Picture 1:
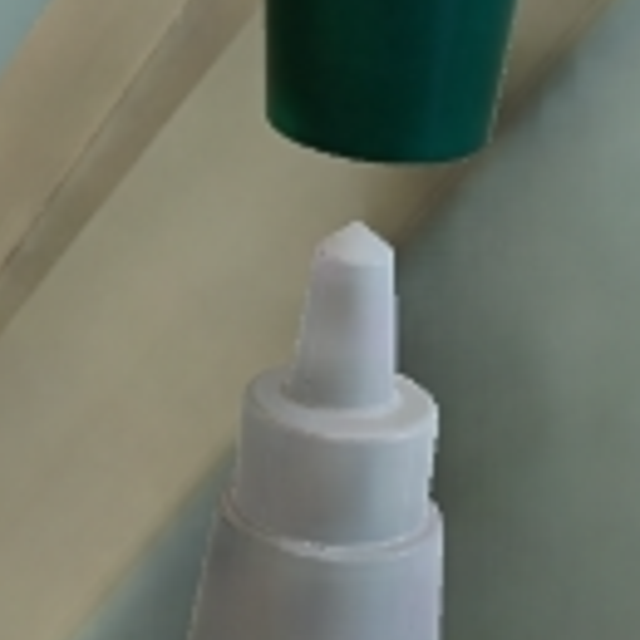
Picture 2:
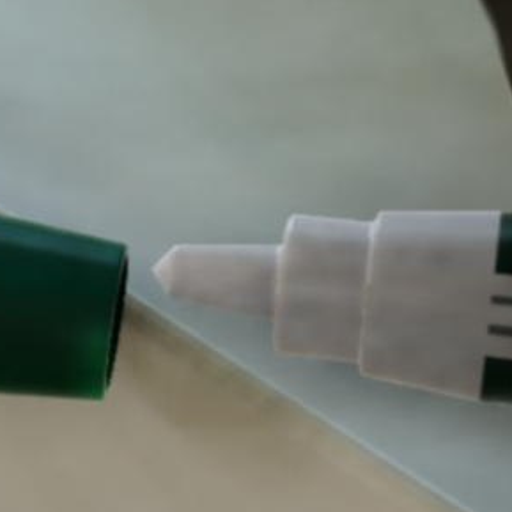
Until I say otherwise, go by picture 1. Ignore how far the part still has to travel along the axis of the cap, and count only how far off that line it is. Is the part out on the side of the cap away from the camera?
No
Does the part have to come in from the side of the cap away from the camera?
No
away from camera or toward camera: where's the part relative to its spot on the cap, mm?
toward camera, 9.9 mm
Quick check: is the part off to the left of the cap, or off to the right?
It's off to the left.
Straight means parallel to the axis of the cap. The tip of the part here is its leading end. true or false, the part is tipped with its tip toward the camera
false
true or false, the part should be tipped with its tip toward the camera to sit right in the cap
true
